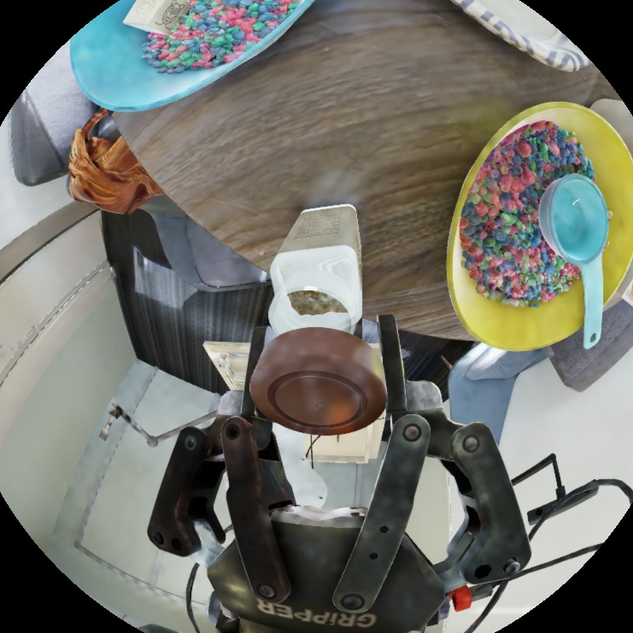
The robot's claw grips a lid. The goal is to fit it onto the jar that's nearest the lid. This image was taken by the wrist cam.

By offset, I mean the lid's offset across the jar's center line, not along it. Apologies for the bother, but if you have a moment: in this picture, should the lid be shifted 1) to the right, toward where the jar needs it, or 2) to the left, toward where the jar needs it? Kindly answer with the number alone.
2
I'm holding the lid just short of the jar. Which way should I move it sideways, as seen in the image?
Left.
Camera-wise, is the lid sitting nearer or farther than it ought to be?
nearer
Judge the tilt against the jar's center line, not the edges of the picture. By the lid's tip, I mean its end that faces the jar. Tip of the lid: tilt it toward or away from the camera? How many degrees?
Toward, 7°
